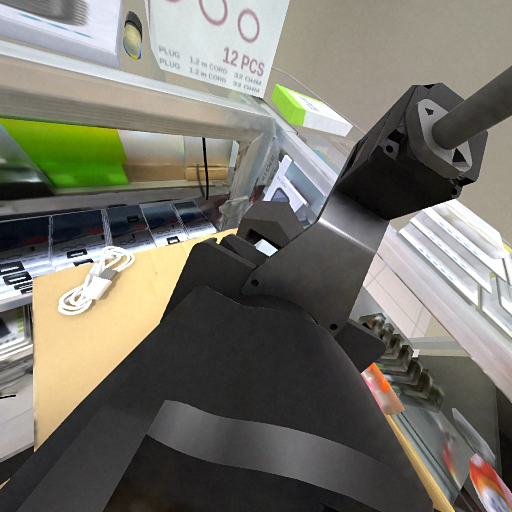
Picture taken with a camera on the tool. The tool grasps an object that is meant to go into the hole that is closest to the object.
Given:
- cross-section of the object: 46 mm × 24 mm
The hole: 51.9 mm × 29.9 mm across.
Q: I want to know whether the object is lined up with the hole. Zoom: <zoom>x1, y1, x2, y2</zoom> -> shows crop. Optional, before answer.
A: <zoom>240, 200, 360, 320</zoom>
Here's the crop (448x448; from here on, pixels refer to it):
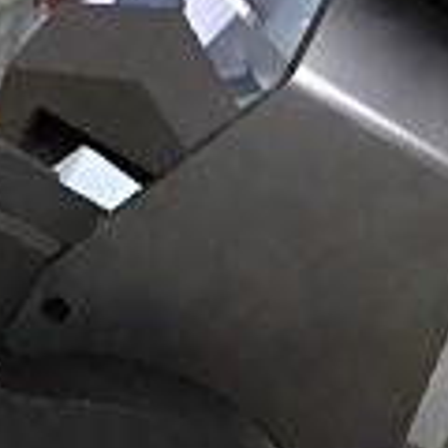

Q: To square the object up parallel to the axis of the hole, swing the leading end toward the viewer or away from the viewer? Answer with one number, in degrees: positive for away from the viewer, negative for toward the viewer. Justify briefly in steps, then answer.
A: Leading end at (121, 191)
10 mm back along its center line: (110, 214)
If it were straight, that would be at (111, 211)
The difference has a component of 3.2 px away from the viewer
At about 1.86 px/mm, that's 3.2 / 1.86 = 1.7 mm
Its back end leans asin(1.7 / 10) = 10° that way, so its leading end points toward the viewer
Final answer: 10

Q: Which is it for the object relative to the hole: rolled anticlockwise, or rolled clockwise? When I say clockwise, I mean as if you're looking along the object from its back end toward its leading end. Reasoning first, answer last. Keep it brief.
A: Across its leading end, its midline runs from (70, 153) to (169, 227)
Matched to the hole, that would run from (64, 159) to (177, 223)
So it's rolled about 13° clockwise
Final answer: clockwise
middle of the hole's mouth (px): (85, 168)
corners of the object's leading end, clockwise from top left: (55, 164), (86, 141), (190, 219), (151, 234)
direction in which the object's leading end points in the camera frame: [0.42, -0.79, 0.45]
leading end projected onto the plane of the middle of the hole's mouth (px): (125, 182)
